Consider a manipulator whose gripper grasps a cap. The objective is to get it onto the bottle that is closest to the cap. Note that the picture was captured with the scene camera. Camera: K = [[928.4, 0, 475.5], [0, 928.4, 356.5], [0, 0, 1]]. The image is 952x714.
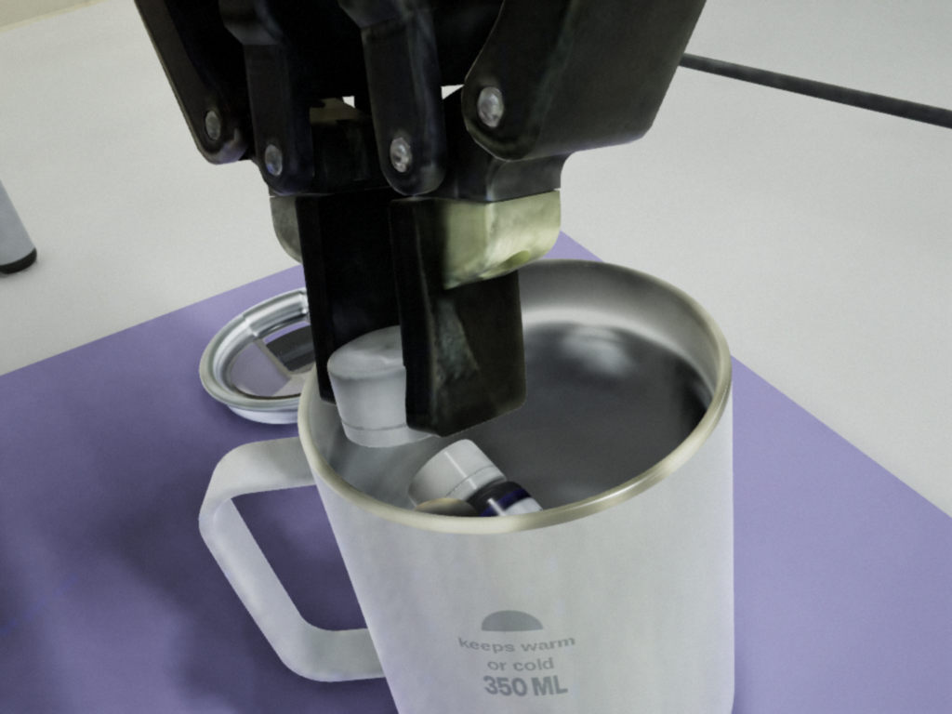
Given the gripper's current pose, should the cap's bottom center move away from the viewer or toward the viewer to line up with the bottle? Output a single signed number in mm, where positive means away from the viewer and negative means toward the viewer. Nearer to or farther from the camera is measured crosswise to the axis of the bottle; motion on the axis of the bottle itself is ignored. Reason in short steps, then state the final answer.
Bottom at (405, 416), bottle at (438, 527)
Gap along the axis ≈ 26.4 mm
Pushed straight on, it lands at (433, 523)
Its miss has a component of 5.3 px away from the viewer
Scale that way ≈ 3.71 px/mm
Offset = 5.3 / 3.71 = 1.4 mm
=> -1.4
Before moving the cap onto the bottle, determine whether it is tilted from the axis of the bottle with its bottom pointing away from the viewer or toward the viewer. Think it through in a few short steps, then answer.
If it were straight, the cap would be seen about 53° from end-on
It's seen about 65° from end-on
Its back end leans 65 - 53 = 12° away from the viewer, so its bottom points toward the viewer
=> toward
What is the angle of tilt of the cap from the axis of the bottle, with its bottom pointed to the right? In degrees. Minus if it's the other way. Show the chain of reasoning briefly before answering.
Bottom at (405, 416)
10 mm back along its center line: (391, 365)
If it were straight, that would be at (392, 371)
The difference has a component of 0.2 px to the left
At about 5.93 px/mm, that's 0.2 / 5.93 = 0.0 mm
Its back end leans asin(0.0 / 10) = 0° that way
=> 0
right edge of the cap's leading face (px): (464, 400)
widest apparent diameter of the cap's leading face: 123 px
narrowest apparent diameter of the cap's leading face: 52 px
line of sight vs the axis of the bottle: 46 degrees
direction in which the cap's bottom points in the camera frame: [0.21, 0.90, 0.38]
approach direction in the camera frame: [0.16, 0.81, 0.57]
